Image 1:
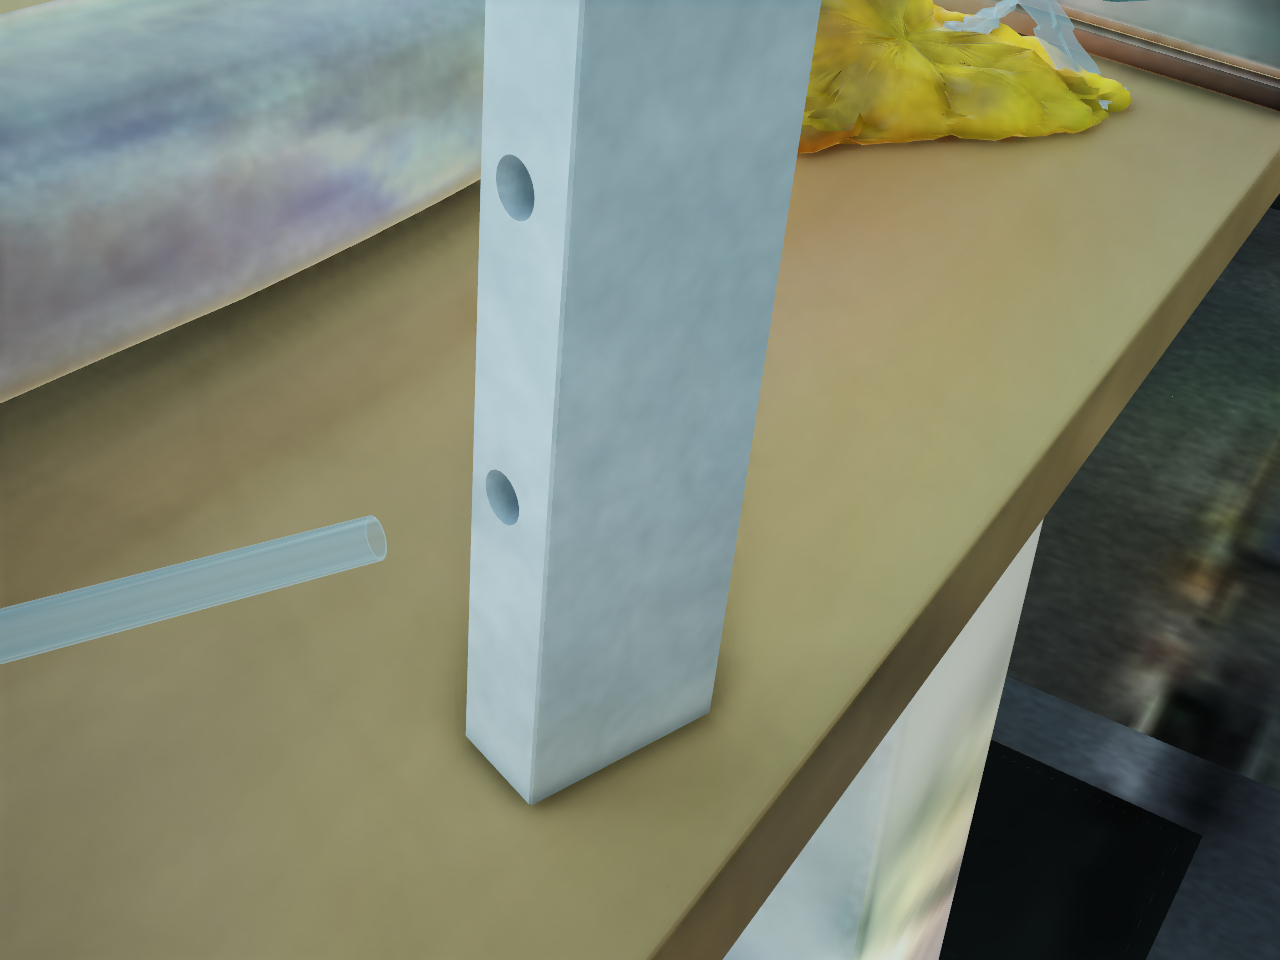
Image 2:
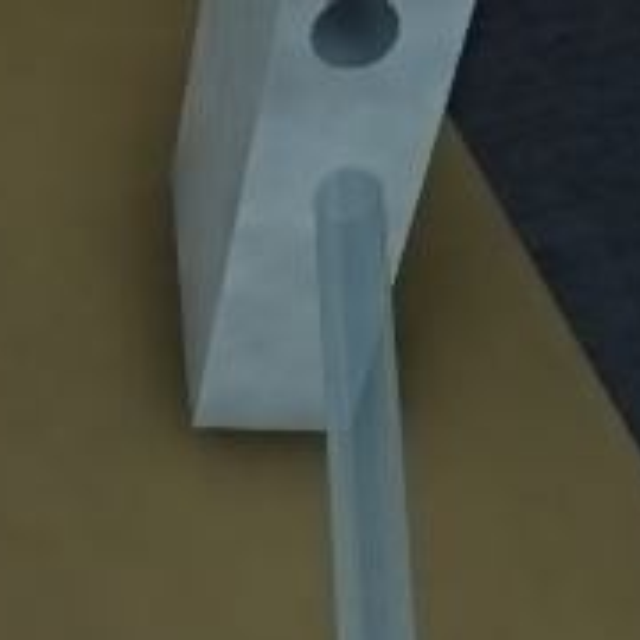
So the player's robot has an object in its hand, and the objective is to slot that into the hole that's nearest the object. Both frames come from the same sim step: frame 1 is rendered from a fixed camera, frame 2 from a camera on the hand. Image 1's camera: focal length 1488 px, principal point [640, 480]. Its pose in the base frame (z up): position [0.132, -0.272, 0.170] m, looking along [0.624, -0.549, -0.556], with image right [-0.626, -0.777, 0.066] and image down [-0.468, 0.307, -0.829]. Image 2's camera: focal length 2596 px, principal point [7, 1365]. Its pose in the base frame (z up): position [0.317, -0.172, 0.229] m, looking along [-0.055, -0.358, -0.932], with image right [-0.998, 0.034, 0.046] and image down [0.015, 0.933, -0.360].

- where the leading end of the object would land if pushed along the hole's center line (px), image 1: [493, 493]
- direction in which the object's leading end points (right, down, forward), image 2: [0.01, -0.90, 0.43]
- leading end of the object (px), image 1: [375, 537]
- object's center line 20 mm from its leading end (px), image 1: [231, 575]
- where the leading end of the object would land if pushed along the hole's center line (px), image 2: [332, 36]
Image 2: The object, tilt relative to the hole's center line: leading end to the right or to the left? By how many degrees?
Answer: 1.7 degrees right
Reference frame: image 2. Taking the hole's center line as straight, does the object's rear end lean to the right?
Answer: no
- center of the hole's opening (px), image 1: [502, 497]
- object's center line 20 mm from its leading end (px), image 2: [359, 359]
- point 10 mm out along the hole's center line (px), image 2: [364, 115]
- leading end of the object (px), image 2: [349, 194]
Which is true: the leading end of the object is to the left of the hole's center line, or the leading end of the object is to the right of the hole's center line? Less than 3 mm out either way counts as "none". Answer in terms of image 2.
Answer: none
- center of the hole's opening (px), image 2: [355, 32]
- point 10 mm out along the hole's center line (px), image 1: [440, 520]
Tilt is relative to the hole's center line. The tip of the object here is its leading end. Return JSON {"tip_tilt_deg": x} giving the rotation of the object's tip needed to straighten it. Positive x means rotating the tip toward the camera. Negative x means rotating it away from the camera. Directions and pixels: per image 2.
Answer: {"tip_tilt_deg": 5.2}
